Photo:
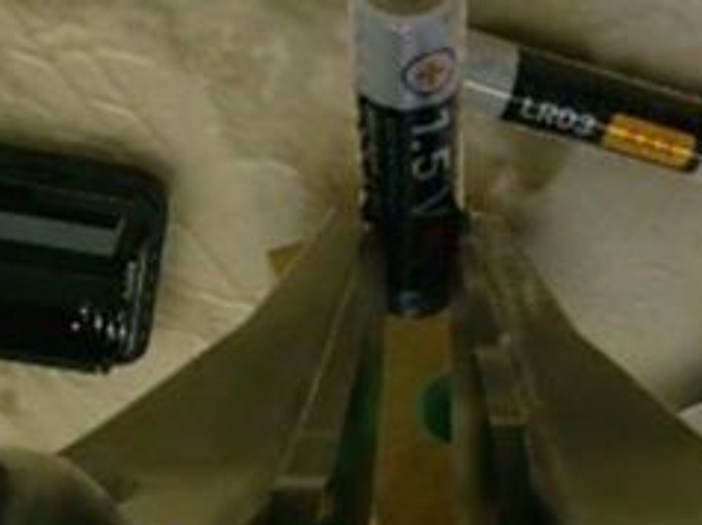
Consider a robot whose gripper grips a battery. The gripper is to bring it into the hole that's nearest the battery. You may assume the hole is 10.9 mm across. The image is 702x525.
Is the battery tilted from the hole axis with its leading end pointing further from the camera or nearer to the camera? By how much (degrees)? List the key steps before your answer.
Leading end at [413, 281]
30 mm back along its center line: [409, 89]
If it were straight, that would be at [412, 58]
The difference has a component of 28.5 px nearer to the camera
At about 6.37 px/mm, that's 28.5 / 6.37 = 4.5 mm
Its tail end leans asin(4.5 / 30) = 9° that way, so its leading end points further from the camera
Final answer: 9° further
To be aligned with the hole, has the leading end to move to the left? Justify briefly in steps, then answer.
Leading end at [413, 281], hole at [465, 407]
Gap along the axis ≈ 23.0 mm
Pushed straight in, it lands at [414, 423]
Its miss has a component of 51.5 px to the left
Scale that way ≈ 8.48 px/mm
Offset = 51.5 / 8.48 = 6.1 mm
Final answer: no
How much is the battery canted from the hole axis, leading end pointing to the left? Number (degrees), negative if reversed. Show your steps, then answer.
Leading end at [413, 281]
30 mm back along its center line: [409, 89]
If it were straight, that would be at [412, 58]
The difference has a component of 1.8 px to the left
At about 10.51 px/mm, that's 1.8 / 10.51 = 0.2 mm
Its tail end leans asin(0.2 / 30) = 0° that way
Final answer: 0
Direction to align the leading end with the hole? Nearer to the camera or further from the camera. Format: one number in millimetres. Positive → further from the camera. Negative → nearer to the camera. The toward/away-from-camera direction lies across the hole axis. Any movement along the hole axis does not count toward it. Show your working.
Leading end at [413, 281], hole at [465, 407]
Gap along the axis ≈ 23.0 mm
Pushed straight in, it lands at [414, 423]
Its miss has a component of 16.1 px nearer to the camera
Scale that way ≈ 6.94 px/mm
Offset = 16.1 / 6.94 = 2.3 mm
Final answer: 2.3
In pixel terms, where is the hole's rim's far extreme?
[465, 371]
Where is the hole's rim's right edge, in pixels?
[512, 407]
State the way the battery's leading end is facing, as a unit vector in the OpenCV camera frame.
[-0.01, 0.76, 0.65]
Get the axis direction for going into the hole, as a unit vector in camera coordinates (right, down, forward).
[-0.01, 0.85, 0.53]
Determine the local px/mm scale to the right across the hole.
8.4
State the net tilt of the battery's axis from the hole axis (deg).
9
